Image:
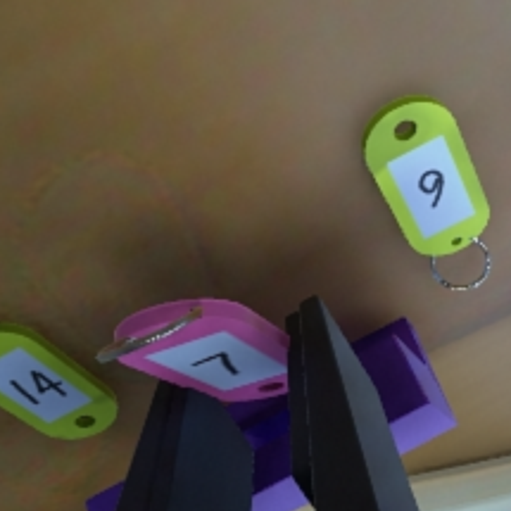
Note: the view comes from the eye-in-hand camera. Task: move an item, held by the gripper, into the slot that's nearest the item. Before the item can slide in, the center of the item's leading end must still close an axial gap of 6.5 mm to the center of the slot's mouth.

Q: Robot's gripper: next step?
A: Tilt the item's rear end 3° closer to the camera, pivoting on its leading end. Twist it 12° counterclockwise, as seen from its rear end. Move the item 5.1 mm down in the image and 1.5 mm closer to the camera. Then guide it straight in.
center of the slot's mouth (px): (291, 417)
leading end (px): (282, 386)
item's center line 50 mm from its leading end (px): (147, 316)
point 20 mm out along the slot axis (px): (254, 406)
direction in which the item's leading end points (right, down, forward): [0.36, 0.44, 0.82]
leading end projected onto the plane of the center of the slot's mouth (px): (293, 390)
